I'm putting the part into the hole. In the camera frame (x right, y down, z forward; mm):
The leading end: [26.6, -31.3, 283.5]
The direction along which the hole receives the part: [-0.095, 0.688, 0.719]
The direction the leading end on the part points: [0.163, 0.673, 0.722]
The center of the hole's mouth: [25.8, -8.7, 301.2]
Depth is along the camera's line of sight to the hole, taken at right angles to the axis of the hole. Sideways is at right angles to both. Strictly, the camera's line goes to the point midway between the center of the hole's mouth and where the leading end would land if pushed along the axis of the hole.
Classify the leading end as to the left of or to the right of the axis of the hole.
Left
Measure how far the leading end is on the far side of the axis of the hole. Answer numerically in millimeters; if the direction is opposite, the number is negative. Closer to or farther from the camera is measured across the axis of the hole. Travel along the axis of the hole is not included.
4
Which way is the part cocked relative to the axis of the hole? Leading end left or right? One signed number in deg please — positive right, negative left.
14
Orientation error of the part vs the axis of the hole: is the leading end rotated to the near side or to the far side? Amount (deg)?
4° to the far side
